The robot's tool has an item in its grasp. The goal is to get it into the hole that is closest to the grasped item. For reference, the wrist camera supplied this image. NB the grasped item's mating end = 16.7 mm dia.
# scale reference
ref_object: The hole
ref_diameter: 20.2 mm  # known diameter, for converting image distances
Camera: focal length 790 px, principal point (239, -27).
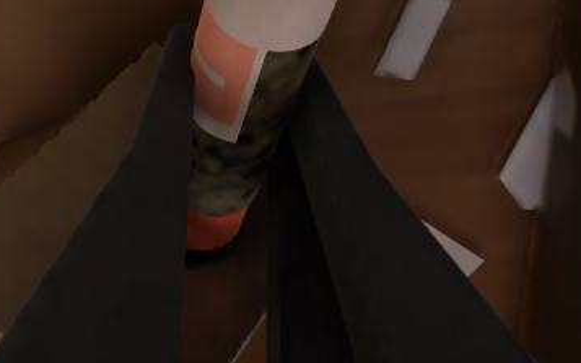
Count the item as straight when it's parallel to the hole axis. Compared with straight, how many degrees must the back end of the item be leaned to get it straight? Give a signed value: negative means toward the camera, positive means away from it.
-4°
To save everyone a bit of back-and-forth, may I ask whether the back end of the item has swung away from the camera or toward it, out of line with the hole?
Away
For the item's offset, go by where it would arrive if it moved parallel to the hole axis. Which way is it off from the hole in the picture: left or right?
Right
